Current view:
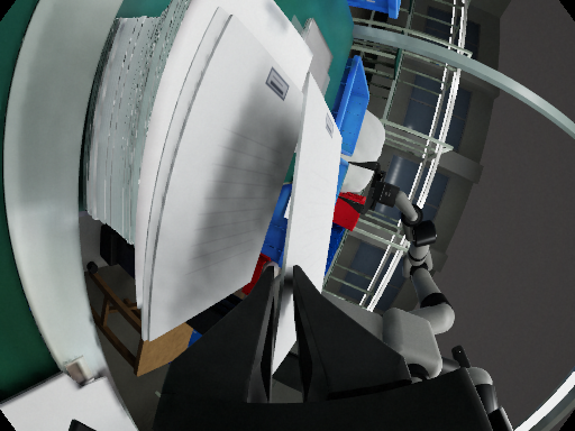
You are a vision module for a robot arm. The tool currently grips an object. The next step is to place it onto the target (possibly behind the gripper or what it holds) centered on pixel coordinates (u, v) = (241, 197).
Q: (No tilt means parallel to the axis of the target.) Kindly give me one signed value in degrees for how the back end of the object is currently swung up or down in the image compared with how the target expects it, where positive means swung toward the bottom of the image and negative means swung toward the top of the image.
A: -13°

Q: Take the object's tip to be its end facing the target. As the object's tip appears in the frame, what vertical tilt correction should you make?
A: Tip tilted up

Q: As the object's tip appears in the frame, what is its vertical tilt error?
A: Tip tilted down

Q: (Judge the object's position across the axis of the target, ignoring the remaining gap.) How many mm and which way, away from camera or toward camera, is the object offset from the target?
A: 34 mm away from the camera.

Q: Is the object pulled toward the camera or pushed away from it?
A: pushed

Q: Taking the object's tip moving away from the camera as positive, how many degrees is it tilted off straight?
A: 3°

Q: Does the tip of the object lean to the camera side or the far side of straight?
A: It leans to the far side, by 3°.
